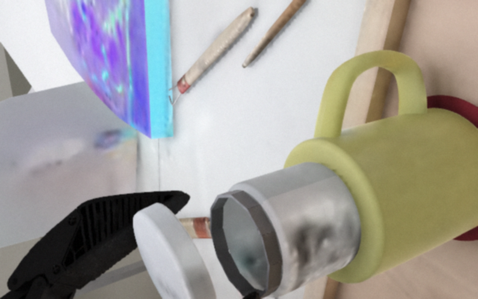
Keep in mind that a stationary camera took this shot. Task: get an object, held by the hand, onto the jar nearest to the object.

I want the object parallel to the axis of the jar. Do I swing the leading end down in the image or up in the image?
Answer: Down
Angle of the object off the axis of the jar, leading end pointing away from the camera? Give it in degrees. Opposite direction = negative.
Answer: -5
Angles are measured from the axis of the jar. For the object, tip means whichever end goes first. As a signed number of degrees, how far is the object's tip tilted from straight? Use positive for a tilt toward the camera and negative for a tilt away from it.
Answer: +5°
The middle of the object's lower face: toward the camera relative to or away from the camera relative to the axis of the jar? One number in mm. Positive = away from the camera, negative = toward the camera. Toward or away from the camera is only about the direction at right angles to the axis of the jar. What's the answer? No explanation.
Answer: +5
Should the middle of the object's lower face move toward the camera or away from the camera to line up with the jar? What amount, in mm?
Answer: Toward, 5 mm
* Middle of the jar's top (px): (237, 246)
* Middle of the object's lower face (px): (182, 261)
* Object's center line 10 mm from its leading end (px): (163, 271)
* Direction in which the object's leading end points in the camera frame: [0.82, -0.38, 0.44]
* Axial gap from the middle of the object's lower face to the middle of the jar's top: 27 mm
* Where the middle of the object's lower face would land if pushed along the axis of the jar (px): (231, 242)
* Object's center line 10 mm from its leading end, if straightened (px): (163, 268)
